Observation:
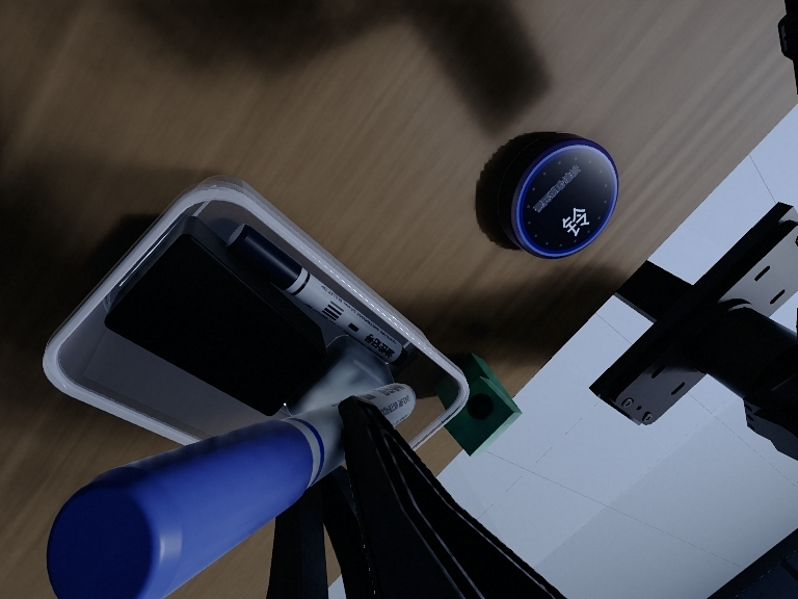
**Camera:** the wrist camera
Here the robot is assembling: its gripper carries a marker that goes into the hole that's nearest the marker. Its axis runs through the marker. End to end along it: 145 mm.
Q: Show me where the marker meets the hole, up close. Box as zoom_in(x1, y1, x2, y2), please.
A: zoom_in(320, 280, 520, 480)
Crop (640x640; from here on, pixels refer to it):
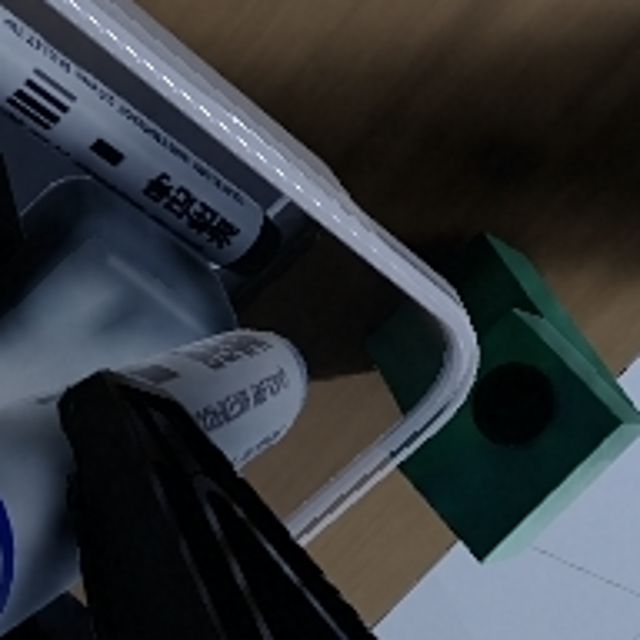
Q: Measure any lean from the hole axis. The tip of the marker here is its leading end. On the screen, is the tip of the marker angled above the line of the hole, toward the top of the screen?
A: Yes
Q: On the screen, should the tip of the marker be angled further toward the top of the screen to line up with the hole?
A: No
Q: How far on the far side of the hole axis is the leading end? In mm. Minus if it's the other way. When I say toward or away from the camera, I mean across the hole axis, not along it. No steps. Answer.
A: 3.0
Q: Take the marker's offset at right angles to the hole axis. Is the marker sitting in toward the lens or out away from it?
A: out
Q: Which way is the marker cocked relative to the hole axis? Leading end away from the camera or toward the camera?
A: away
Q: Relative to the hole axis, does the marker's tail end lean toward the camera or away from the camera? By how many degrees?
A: toward, 11°
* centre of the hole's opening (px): (512, 403)
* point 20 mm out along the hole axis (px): (484, 400)
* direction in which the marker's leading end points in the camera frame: [0.25, 0.08, 0.96]
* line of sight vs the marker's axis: 16°
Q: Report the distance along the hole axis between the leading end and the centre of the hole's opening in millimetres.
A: Hard to tell at this size: probably 105 to 137 mm. A closer look would help.
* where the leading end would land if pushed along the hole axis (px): (497, 410)
